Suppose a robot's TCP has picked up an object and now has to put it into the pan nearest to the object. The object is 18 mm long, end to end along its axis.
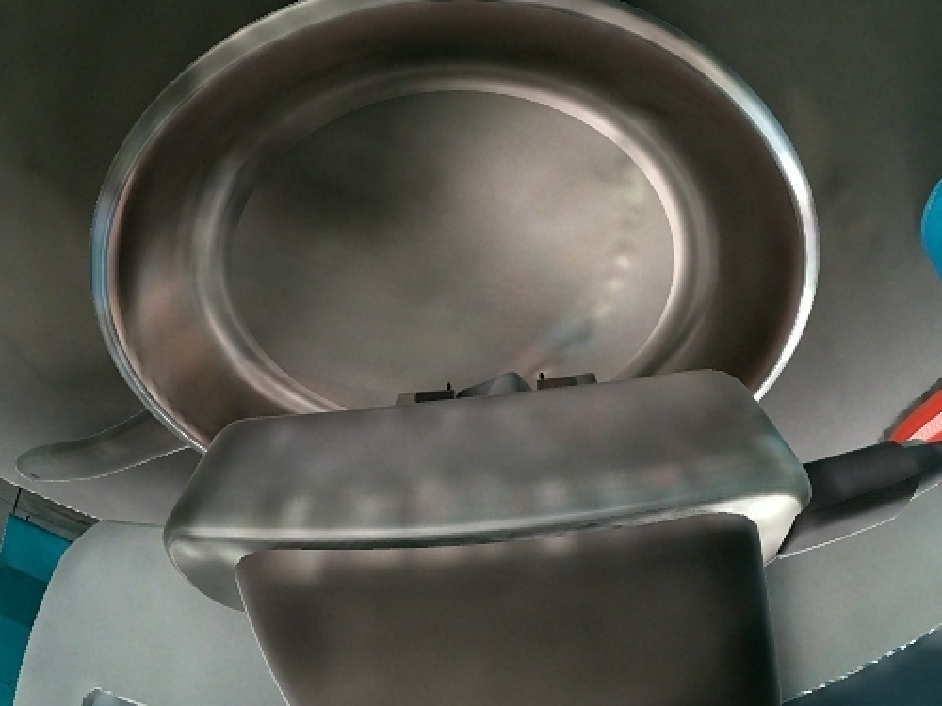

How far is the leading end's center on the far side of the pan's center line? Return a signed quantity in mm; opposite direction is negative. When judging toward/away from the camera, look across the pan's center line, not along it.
-21.3
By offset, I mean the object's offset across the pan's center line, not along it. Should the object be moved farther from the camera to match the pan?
Yes
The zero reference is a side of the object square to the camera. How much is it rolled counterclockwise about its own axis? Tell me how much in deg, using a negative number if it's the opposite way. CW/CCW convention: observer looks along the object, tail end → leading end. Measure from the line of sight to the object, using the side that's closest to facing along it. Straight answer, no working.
26
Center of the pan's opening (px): (458, 398)
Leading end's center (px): (498, 392)
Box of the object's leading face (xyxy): [453, 365, 542, 416]
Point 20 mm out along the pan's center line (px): (460, 454)
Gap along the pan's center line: 13.6 mm
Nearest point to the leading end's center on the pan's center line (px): (459, 435)
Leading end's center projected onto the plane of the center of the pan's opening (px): (494, 353)
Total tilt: 0 degrees
